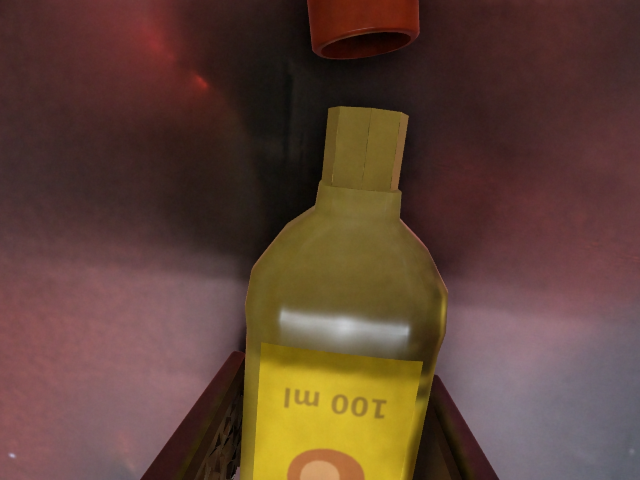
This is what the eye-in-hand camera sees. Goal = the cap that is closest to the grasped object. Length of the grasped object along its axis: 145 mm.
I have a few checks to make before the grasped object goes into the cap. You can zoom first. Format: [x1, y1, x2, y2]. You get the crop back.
[160, 0, 540, 380]
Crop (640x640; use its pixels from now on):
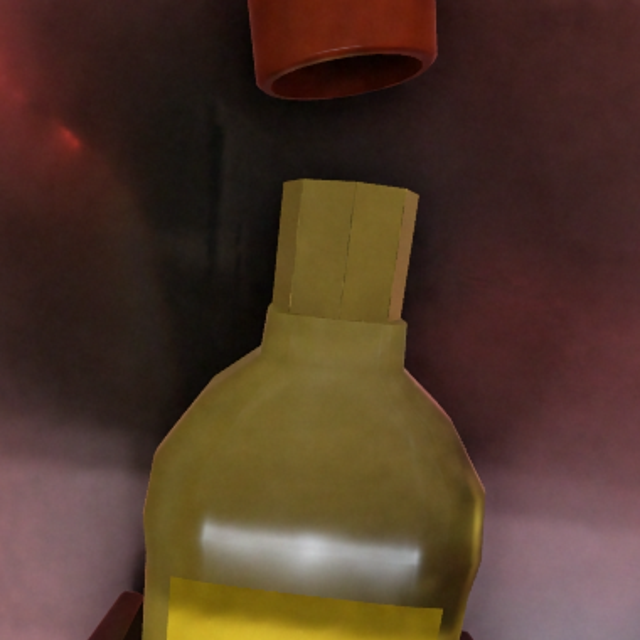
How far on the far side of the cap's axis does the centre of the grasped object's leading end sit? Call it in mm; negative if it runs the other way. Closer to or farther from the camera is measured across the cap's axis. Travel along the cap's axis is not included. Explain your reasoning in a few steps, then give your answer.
Leading end at [351, 188], cap at [345, 78]
Gap along the axis ≈ 12.1 mm
Pushed straight in, it lands at [343, 75]
Its miss has a component of 3.4 px to the near side
Scale that way ≈ 2.2 px/mm
Offset = 3.4 / 2.2 = 1.5 mm
So: -1.5
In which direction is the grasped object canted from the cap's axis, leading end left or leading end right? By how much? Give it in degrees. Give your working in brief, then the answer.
Leading end at [351, 188]
50 mm back along its center line: [304, 567]
If it were straight, that would be at [377, 567]
The difference has a component of 72.9 px left
At about 7.23 px/mm, that's 72.9 / 7.23 = 10.1 mm
Its back end leans asin(10.1 / 50) = 12° that way, so its leading end points right
So: 12° right
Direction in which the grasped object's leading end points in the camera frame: [0.10, -0.96, -0.26]
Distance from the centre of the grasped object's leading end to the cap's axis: 1.6 mm
